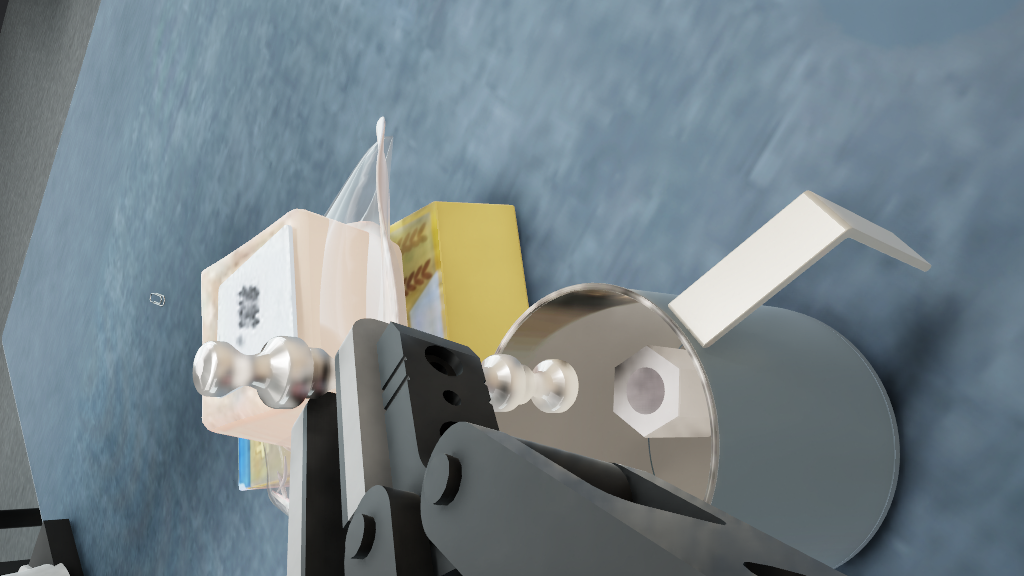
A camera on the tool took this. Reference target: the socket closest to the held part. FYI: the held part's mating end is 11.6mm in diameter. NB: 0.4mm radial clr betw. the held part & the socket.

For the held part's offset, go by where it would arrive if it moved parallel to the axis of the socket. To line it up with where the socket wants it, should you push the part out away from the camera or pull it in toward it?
Push out
